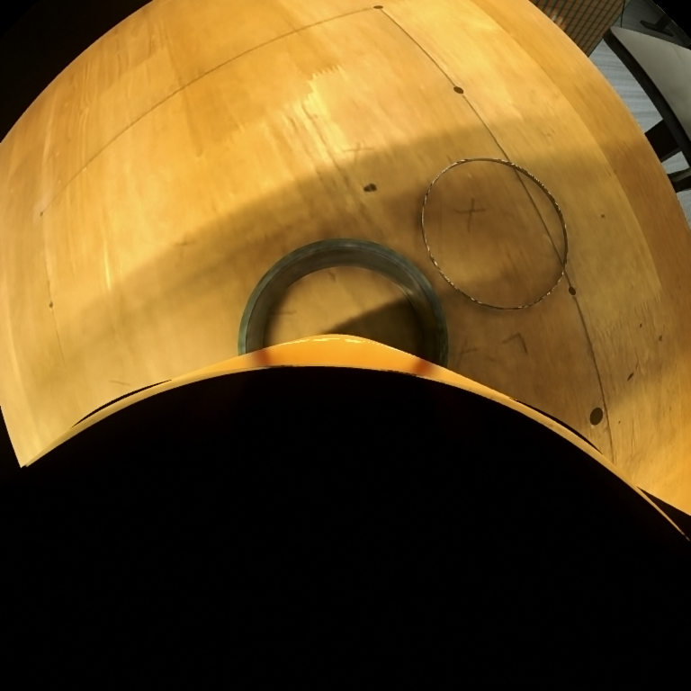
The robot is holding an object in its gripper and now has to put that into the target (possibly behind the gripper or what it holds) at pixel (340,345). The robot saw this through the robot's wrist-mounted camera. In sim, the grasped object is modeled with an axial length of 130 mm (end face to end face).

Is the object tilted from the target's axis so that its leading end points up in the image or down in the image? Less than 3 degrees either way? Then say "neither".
neither
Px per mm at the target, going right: 2.7
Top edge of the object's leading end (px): [334, 343]
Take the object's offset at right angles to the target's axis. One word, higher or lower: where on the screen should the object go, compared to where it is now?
higher
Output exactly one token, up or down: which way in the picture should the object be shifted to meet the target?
up
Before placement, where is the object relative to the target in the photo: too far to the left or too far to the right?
It's too far to the left.
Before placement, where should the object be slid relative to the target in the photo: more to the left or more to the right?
It should be slid more to the right.
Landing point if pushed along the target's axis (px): [337, 427]
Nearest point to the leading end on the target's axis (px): [338, 345]
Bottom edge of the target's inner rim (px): [340, 442]
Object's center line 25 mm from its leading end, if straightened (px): [325, 458]
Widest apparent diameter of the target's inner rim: 196 px
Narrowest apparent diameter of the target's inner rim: 192 px
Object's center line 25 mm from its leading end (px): [334, 459]
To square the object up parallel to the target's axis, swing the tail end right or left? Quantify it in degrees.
6 degrees left
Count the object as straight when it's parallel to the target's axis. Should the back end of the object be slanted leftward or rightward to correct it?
It should be slanted leftward.
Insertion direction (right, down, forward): [0.09, -0.04, 1.00]
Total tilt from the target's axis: 6 degrees
